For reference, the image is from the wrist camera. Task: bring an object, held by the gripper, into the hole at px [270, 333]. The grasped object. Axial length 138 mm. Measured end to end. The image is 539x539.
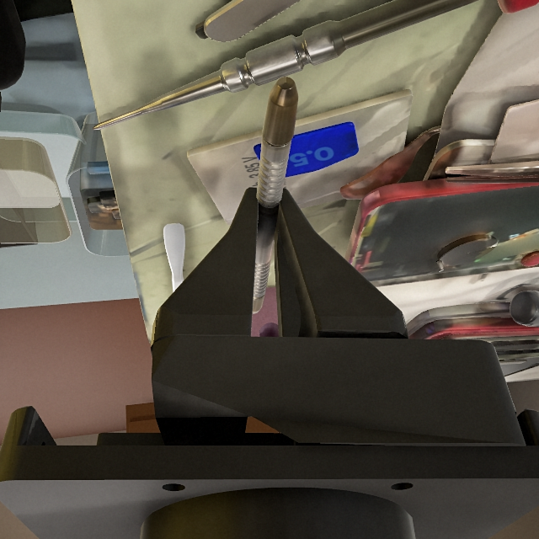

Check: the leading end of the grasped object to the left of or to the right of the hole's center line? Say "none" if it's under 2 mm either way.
left

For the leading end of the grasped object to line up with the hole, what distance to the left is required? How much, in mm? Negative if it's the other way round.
-10.3

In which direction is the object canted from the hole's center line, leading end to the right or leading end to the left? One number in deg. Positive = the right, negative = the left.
-1

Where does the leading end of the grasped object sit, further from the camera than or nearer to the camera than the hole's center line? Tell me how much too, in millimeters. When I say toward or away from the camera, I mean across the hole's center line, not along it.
5.1 mm nearer

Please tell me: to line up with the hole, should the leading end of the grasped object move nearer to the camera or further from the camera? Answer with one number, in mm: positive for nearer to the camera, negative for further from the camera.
-5.1

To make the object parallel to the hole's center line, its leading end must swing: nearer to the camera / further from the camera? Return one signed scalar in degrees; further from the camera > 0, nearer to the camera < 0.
0

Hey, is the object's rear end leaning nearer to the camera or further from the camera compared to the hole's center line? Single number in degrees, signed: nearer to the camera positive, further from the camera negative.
0

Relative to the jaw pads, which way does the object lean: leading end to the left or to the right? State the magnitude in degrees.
0°
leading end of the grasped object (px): [253, 308]
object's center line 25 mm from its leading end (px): [256, 285]
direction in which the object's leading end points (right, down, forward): [-0.08, 0.44, 0.90]
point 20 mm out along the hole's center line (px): [273, 319]
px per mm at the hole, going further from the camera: 1.8
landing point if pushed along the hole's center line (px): [249, 338]
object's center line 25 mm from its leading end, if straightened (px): [256, 285]
